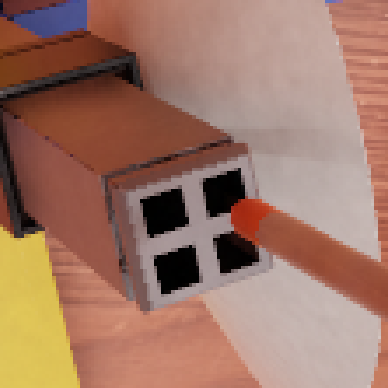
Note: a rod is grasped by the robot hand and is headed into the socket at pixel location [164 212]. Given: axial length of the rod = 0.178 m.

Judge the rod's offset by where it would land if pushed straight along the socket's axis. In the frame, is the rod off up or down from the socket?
up
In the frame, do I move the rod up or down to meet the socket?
down
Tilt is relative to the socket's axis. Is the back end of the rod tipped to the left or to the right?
right
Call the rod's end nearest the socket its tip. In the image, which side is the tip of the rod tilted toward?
Left
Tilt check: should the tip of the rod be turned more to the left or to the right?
right
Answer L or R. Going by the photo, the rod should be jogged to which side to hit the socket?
L
